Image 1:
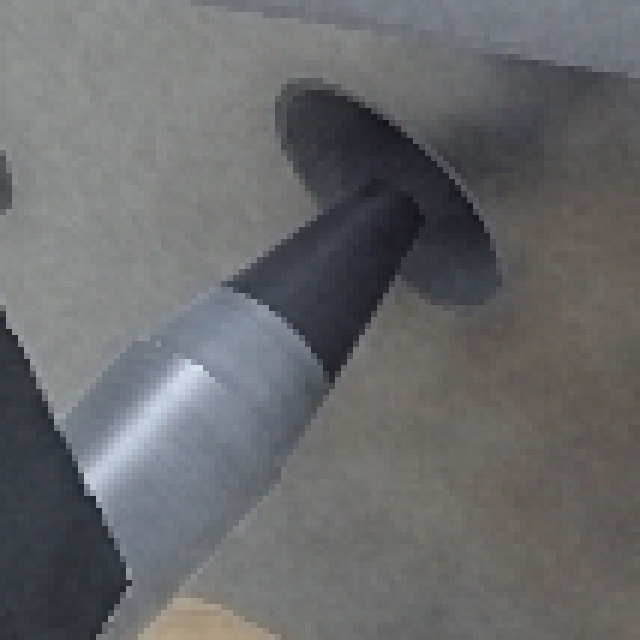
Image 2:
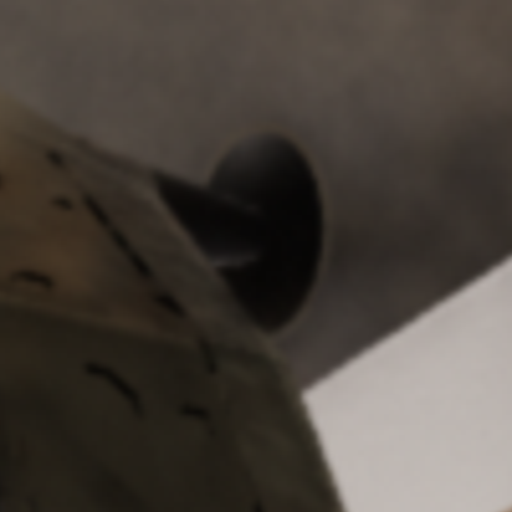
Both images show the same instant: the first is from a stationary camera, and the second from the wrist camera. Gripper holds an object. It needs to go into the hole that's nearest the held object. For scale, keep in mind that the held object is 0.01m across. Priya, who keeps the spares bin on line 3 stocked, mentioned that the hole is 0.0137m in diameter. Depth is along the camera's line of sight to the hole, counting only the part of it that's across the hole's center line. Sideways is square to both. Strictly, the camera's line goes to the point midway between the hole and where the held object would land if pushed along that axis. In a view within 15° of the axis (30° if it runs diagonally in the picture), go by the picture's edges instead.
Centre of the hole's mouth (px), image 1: x=392, y=198
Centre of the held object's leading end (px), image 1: x=396, y=204
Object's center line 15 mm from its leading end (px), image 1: x=200, y=417
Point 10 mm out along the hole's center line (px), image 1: x=256, y=333
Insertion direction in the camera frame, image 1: [0.67, -0.65, 0.36]
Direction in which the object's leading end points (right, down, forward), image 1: [0.64, -0.68, 0.35]
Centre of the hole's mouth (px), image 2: x=258, y=233
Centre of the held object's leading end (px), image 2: x=251, y=234
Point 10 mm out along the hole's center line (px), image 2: x=137, y=221
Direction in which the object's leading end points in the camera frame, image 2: [0.84, 0.21, 0.50]
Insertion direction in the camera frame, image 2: [0.82, 0.19, 0.53]
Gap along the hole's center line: 0 mm
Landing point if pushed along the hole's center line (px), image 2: x=253, y=234
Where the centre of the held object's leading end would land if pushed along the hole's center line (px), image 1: x=399, y=202
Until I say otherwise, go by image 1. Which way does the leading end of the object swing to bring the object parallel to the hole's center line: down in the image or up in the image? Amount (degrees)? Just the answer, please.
2 degrees down
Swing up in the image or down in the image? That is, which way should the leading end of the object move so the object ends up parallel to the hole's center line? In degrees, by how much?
2 degrees down
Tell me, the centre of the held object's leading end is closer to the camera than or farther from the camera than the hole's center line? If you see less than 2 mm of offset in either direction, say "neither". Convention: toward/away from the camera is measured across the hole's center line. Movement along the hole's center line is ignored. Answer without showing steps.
neither
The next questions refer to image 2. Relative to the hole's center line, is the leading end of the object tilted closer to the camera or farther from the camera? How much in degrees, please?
2 degrees closer
